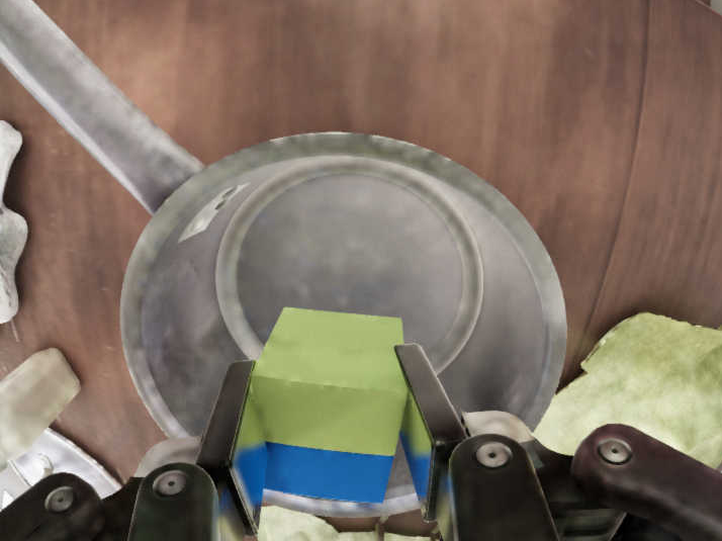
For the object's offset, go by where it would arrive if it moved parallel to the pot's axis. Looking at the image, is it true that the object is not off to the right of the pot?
No

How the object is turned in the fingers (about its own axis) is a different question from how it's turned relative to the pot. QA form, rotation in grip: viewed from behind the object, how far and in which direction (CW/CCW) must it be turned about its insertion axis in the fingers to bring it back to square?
8° CCW

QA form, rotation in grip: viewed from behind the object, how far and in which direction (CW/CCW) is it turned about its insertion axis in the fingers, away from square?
8° CW

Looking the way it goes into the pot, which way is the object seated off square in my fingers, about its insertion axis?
Clockwise

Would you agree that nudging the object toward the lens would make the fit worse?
Yes

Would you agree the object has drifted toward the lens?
Yes
